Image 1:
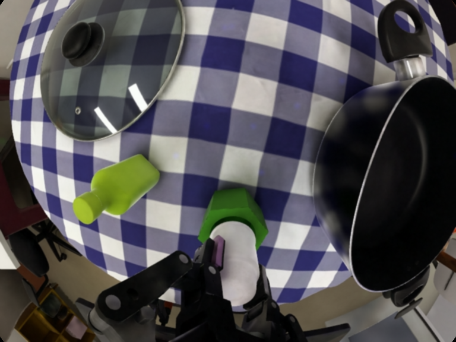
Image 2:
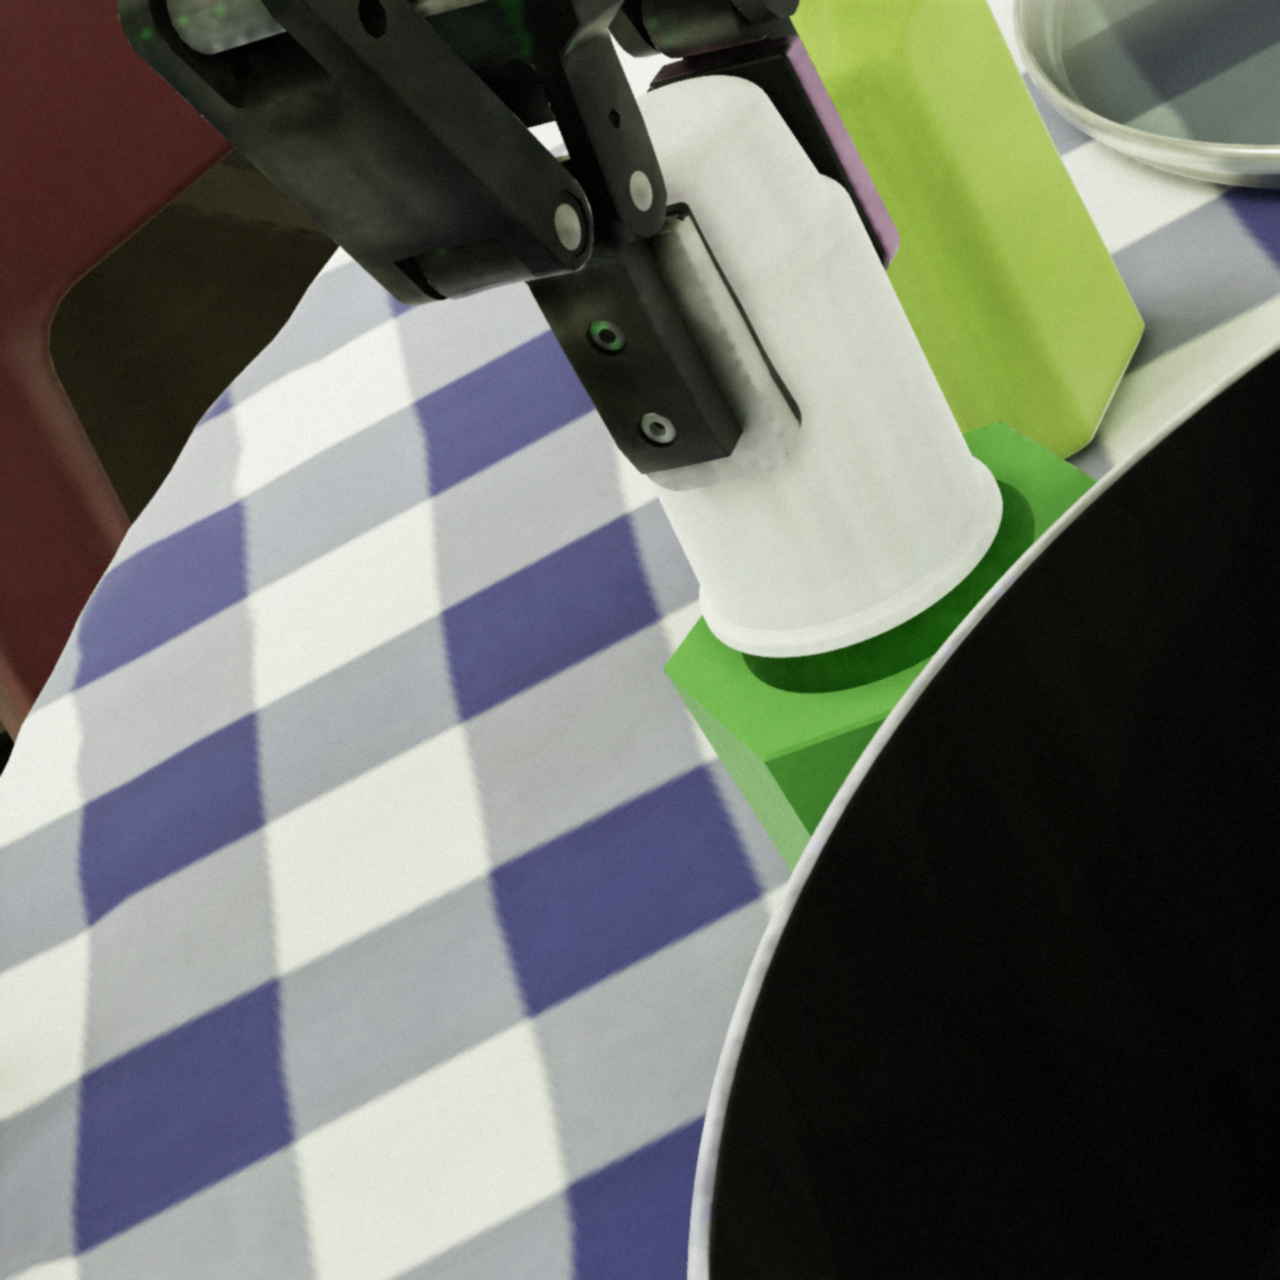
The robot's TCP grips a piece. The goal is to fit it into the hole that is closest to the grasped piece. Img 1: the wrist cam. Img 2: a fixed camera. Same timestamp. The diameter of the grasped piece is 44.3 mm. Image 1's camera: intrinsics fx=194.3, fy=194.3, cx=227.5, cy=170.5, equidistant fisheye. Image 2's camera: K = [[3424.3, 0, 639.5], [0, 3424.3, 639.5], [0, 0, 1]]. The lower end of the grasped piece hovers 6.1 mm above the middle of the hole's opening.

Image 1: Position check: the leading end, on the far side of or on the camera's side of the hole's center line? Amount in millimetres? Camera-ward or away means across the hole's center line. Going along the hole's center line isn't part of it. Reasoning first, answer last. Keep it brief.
Image 1: leading end at (232, 241), hole at (232, 236)
Image 2: leading end at (852, 556), hole at (885, 581)
Let g be the gap along the axis, d the offset away from image 1's camera, and s the offset to the right in image 1
s ≈ -0.4 mm
In image 1 it looks 5.1 mm out along the axis: 0.55 g + 0.83 d = 5.1
In image 2 it looks 5.3 mm out along the axis: 0.86 g - 0.06 d - 0.51 s = 5.3
Solving: g = 6.1 mm, d = 2.1 mm
=> far side, 2.1 mm
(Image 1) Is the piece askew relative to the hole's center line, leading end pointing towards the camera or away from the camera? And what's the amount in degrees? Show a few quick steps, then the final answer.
Leading end at (232, 241)
50 mm back along its center line: (232, 275)
If it were straight, that would be at (232, 278)
The difference has a component of 3.3 px towards the camera
At about 0.91 px/mm, that's 3.3 / 0.91 = 3.6 mm
Its back end leans asin(3.6 / 50) = 4° that way, so its leading end points away from the camera
=> away, 4°
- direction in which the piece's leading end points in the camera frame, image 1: [0.01, -0.18, 0.98]
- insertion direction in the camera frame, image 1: [0.02, -0.25, 0.97]
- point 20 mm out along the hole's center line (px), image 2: (822, 472)
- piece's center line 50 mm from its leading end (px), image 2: (711, 257)
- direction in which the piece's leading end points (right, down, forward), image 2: [0.40, 0.77, 0.50]
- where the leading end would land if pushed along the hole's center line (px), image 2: (871, 589)
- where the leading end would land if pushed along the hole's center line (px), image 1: (232, 238)
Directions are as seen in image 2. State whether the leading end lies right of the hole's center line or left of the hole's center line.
left
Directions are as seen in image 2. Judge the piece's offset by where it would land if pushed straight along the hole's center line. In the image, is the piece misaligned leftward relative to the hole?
Yes
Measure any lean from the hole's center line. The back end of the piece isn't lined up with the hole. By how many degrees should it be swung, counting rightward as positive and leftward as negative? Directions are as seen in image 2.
-4°
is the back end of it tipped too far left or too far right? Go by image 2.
right
